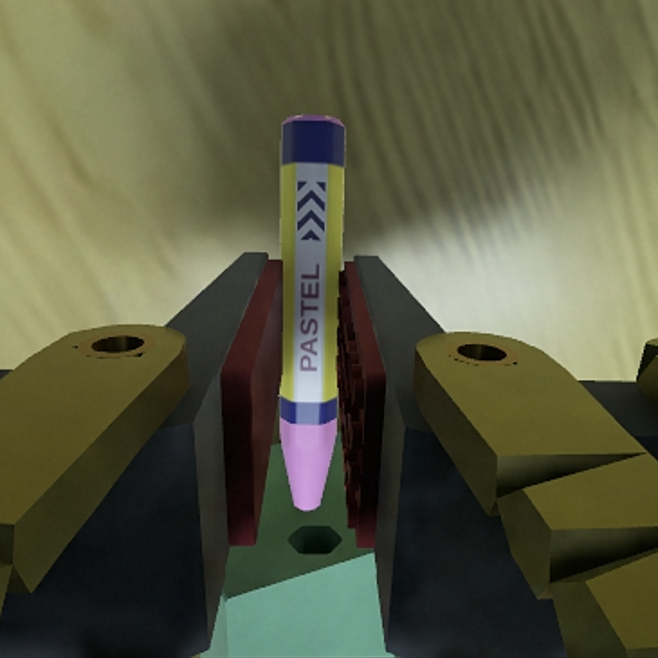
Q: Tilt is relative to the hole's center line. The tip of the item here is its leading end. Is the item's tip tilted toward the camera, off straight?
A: Yes.
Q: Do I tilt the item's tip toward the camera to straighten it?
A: No.
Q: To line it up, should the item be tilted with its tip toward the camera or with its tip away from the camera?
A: Tilt it 4° with its tip away from the camera.
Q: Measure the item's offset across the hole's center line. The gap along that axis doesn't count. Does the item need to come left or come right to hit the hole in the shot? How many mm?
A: Right, 1.7 mm
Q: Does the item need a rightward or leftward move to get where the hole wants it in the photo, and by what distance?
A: Rightward, 1.7 mm
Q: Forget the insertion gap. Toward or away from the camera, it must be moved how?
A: Away from the camera
